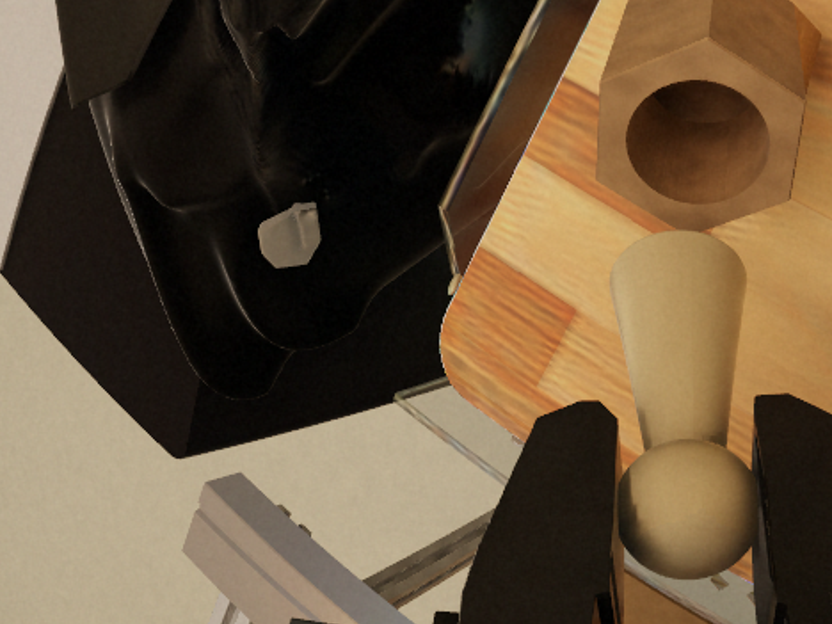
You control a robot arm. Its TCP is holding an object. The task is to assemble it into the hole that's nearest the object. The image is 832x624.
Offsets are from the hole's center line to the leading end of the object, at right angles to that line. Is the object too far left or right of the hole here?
left
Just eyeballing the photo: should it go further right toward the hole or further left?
It should go further right.
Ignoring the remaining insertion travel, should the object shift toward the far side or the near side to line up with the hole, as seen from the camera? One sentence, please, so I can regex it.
It should shift toward the near side.
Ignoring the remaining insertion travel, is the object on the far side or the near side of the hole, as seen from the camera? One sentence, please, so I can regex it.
It is on the far side.
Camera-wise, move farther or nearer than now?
Nearer
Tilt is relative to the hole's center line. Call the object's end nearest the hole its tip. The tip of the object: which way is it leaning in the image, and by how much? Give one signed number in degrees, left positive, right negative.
6°
